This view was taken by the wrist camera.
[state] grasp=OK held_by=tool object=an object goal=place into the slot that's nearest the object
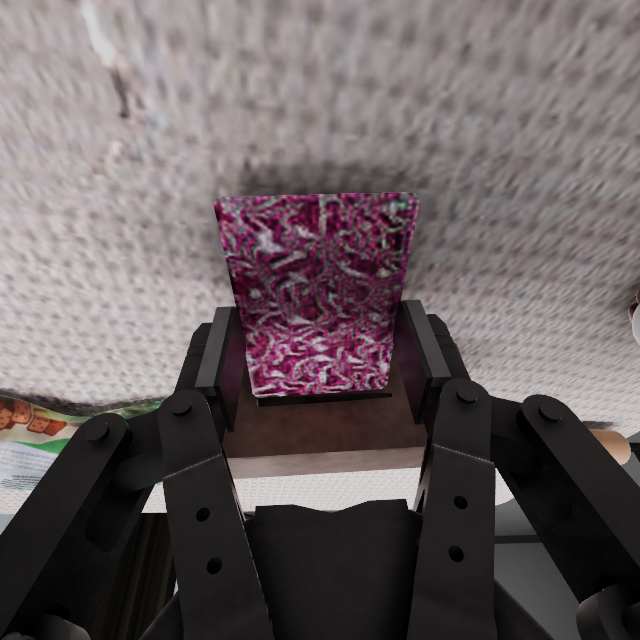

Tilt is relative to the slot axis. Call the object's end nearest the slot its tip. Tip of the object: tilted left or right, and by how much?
Right by 3°

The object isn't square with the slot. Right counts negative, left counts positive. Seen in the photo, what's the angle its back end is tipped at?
3°

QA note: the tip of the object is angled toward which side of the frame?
Right

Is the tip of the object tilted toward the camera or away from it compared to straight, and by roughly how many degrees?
Toward the camera, 9°

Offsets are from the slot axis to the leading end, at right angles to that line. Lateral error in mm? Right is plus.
-2.3 mm
